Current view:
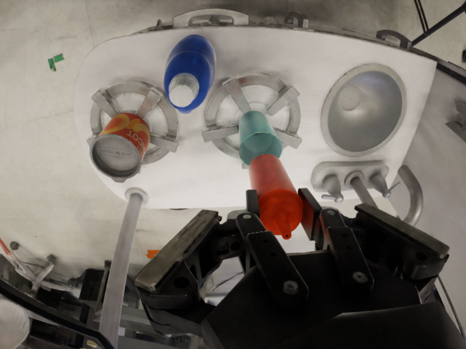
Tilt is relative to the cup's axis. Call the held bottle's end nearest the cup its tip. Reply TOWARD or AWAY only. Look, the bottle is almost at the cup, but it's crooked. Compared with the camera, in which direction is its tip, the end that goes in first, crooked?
AWAY
